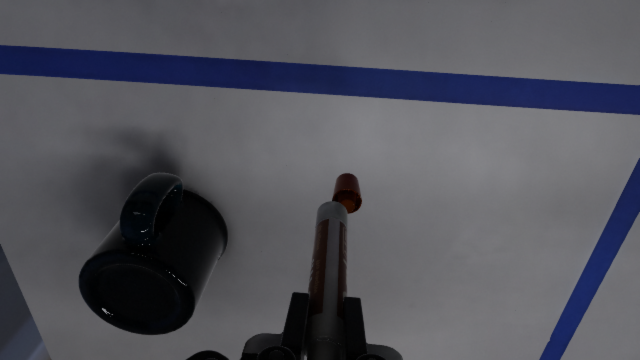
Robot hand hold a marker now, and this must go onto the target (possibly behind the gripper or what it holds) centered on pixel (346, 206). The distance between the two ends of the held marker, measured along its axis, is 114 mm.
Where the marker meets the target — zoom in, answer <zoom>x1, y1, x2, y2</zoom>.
<zoom>270, 180, 370, 280</zoom>
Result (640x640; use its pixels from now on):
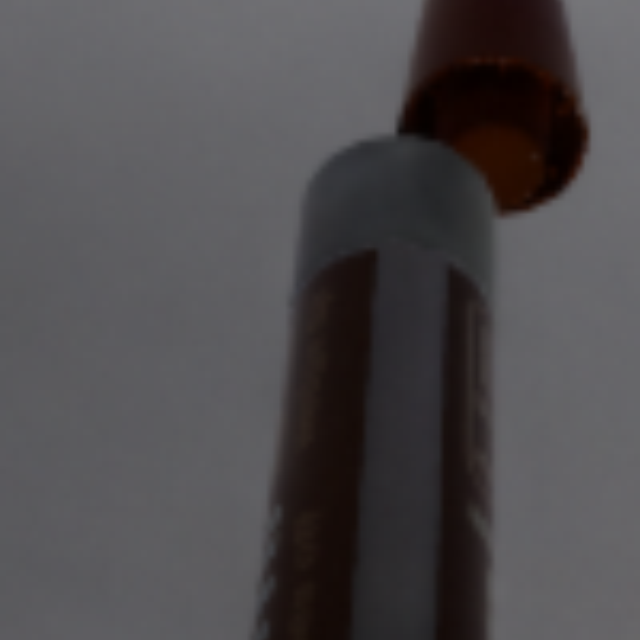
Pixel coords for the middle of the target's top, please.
(492, 169)
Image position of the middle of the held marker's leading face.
(398, 217)
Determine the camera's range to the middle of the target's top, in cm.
24.4 cm
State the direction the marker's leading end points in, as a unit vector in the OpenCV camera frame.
[0.06, -0.49, 0.87]
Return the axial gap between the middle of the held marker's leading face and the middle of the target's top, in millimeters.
11.8
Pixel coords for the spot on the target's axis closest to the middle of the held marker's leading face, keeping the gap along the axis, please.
(492, 242)
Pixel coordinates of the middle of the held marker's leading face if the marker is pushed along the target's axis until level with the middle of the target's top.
(402, 144)
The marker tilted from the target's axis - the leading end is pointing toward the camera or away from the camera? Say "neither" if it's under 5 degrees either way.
neither
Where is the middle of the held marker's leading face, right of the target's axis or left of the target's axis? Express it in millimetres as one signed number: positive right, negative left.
-8.4
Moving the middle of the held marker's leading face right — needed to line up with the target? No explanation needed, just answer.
yes
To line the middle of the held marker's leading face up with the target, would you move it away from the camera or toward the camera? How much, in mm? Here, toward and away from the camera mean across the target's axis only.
2.5 mm away
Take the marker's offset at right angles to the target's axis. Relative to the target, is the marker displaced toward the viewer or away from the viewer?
Toward the viewer
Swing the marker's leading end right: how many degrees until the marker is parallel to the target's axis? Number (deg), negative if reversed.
0
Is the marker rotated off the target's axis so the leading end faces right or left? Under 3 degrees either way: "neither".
neither
